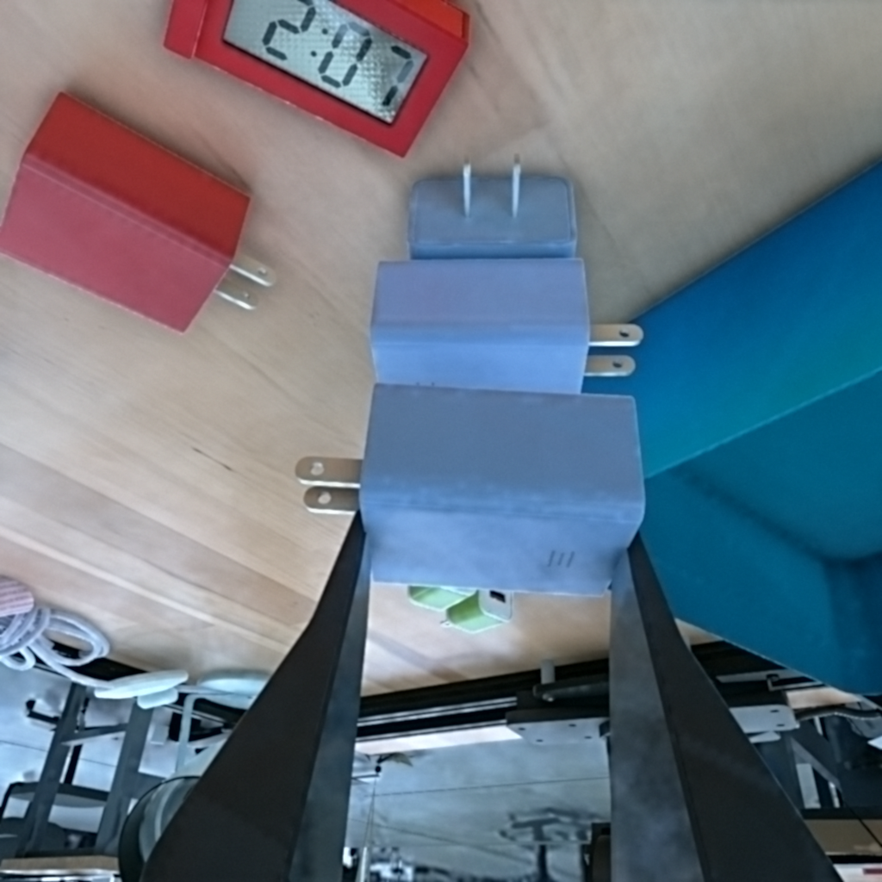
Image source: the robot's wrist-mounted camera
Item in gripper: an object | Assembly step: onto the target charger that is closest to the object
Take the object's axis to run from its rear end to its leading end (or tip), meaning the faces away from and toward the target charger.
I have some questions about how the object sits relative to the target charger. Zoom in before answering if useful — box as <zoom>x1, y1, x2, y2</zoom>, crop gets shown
<zoom>310, 190, 770, 650</zoom>
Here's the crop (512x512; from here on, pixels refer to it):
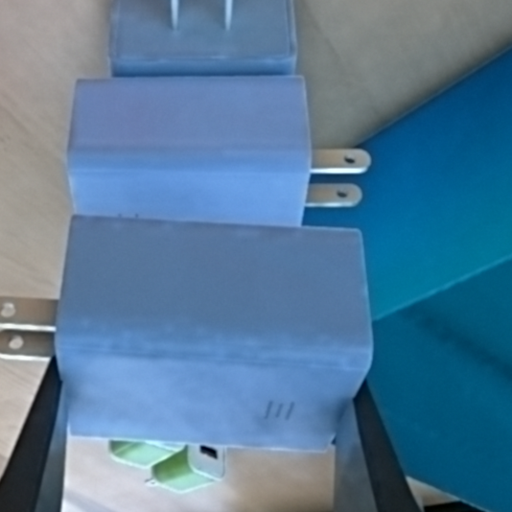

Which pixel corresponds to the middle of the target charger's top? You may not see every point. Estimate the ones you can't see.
[188, 224]

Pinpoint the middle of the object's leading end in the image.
[206, 279]

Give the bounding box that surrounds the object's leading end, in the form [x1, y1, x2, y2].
[72, 207, 359, 337]

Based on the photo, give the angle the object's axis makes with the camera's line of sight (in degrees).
56.4°

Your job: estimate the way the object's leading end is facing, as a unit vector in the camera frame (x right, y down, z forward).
[0.06, -0.83, 0.55]

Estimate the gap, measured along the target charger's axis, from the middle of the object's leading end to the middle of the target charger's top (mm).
25.1 mm

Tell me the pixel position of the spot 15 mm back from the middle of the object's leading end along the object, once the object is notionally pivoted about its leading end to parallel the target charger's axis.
[206, 341]

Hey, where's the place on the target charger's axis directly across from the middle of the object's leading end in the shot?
[187, 313]

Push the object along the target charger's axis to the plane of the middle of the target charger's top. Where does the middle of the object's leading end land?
[206, 186]

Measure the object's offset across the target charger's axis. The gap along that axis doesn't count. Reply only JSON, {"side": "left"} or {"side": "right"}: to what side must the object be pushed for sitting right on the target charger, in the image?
{"side": "left"}

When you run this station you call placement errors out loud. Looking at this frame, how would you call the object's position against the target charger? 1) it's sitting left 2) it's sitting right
2

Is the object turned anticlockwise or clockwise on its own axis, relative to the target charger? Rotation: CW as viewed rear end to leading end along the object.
Clockwise

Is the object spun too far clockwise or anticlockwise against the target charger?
clockwise

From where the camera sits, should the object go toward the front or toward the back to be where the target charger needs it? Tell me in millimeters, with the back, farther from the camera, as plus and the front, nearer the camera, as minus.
+13.8 mm

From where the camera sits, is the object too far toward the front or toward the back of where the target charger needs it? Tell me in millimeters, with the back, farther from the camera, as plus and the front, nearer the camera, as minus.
-13.8 mm

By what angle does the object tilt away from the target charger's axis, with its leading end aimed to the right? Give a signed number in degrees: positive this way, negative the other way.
1.1

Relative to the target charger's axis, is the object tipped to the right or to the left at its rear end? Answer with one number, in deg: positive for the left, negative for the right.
1.1
